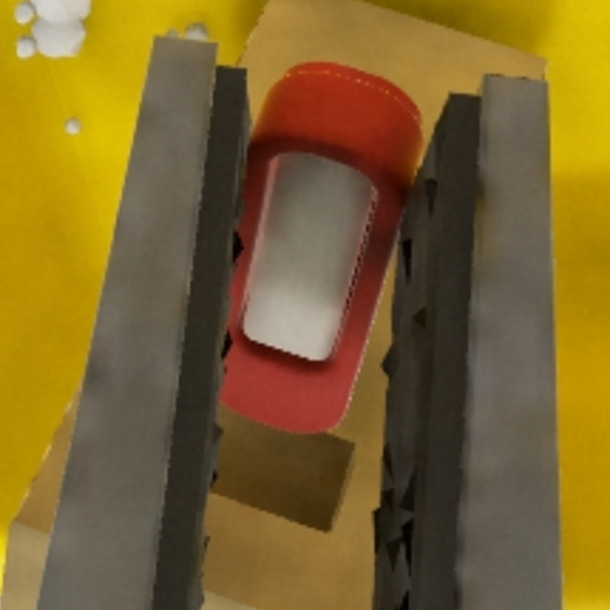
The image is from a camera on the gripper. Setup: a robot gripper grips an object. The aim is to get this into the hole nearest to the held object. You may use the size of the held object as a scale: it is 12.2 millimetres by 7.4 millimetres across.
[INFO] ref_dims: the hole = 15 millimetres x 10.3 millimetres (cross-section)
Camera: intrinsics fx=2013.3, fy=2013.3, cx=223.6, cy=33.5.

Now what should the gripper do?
Tilt the object's tail end 8.9 deg farther from the camera, pivoting on its leading end. Move the object 1.8 mm farther from the camera. Then push it straight in.
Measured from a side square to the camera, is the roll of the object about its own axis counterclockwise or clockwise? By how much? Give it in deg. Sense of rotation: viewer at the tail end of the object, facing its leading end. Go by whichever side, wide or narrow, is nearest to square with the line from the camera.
Clockwise, 4.5 deg
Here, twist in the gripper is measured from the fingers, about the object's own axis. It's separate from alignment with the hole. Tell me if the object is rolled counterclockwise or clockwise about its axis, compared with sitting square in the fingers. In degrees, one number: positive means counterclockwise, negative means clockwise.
-11.9
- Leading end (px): x=277, y=390
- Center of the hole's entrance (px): x=265, y=460
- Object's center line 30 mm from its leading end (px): x=328, y=177
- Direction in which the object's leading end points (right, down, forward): [-0.10, 0.64, 0.76]
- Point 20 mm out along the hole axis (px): x=303, y=310
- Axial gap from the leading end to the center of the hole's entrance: 11.8 mm
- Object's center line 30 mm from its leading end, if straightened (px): x=341, y=132
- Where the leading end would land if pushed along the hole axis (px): x=256, y=475
